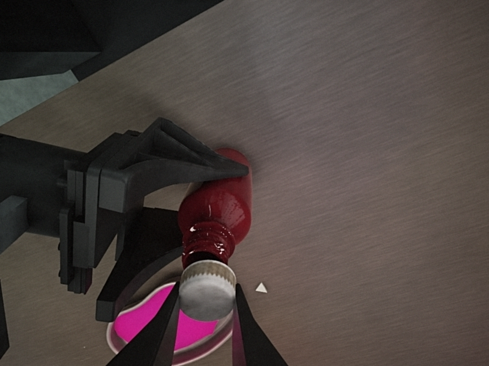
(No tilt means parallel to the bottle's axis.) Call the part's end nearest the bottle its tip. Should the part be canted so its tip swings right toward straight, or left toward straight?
Right

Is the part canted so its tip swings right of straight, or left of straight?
Left

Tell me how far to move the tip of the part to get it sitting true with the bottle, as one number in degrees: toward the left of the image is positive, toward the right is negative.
-3°

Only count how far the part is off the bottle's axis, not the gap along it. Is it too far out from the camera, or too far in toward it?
Too far out from the camera, 3.8 mm.

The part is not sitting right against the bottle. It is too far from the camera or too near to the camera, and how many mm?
Too far from the camera, by 3.8 mm.

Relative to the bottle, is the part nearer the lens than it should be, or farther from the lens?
Farther

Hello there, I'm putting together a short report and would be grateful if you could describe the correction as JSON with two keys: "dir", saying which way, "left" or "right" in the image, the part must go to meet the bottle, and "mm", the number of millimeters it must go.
{"dir": "left", "mm": 4.6}

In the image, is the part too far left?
No
